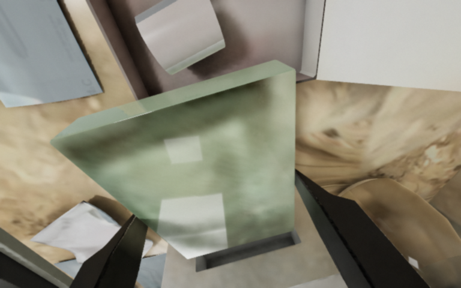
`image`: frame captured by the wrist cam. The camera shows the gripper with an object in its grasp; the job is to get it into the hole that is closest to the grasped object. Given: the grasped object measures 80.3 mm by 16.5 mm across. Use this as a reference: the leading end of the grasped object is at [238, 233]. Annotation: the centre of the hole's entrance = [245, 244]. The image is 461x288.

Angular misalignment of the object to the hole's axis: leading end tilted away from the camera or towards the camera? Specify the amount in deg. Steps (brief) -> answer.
Leading end at [238, 233]
50 mm back along its center line: [220, 196]
If it were straight, that would be at [221, 191]
The difference has a component of 4.3 px towards the camera
At about 1.34 px/mm, that's 4.3 / 1.34 = 3.2 mm
Its tail end leans asin(3.2 / 50) = 4° that way, so its leading end points away from the camera
Answer: 4° away
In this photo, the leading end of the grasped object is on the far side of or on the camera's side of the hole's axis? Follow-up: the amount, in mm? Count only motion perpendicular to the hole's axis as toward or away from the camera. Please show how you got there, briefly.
Leading end at [238, 233], hole at [245, 244]
Gap along the axis ≈ 13.6 mm
Pushed straight in, it lands at [241, 242]
Its miss has a component of 4.2 px away from the camera
Scale that way ≈ 1.32 px/mm
Offset = 4.2 / 1.32 = 3.2 mm
Answer: 3.2 mm to the far side
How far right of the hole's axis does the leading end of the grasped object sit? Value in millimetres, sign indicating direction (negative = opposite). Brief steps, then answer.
Leading end at [238, 233], hole at [245, 244]
Gap along the axis ≈ 13.6 mm
Pushed straight in, it lands at [241, 242]
Its miss has a component of 2.9 px left
Scale that way ≈ 1.28 px/mm
Offset = 2.9 / 1.28 = 2.3 mm
Answer: -2.3
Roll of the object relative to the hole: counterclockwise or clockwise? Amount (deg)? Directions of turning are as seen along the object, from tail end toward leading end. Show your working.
Across its leading end, its midline runs from [187, 247] to [289, 219]
Matched to the hole, that would run from [187, 248] to [289, 219]
So it's rolled about 1° clockwise
Answer: 1° clockwise
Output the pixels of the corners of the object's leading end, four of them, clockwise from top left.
[188, 236], [285, 209], [294, 230], [186, 259]
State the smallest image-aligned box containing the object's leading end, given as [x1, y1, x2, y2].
[186, 209, 294, 259]
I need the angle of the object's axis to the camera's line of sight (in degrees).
25
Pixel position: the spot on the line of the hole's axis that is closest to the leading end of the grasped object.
[242, 236]
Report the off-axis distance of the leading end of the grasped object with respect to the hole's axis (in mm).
3.9
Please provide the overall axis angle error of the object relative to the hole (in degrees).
4
